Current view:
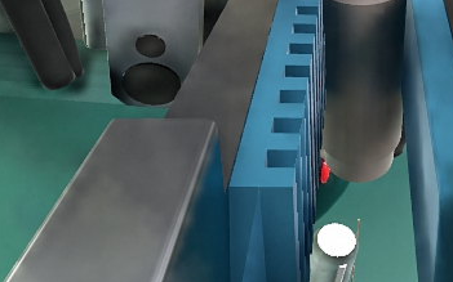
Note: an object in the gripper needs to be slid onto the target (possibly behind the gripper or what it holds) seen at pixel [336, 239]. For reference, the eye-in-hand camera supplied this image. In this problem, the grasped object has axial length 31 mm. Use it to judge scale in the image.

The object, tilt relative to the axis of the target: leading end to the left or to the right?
Right
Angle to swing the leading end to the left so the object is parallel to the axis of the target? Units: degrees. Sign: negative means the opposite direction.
9
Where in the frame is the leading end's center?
[359, 155]
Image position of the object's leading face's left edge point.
[325, 150]
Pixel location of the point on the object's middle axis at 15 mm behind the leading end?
[359, 75]
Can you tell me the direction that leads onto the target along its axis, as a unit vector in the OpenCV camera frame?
[-0.18, 0.69, 0.70]
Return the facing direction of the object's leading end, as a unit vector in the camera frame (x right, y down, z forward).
[-0.01, 0.70, 0.71]
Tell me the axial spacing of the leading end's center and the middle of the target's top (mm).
21
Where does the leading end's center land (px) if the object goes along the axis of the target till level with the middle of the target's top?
[336, 240]
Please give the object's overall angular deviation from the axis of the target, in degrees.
10
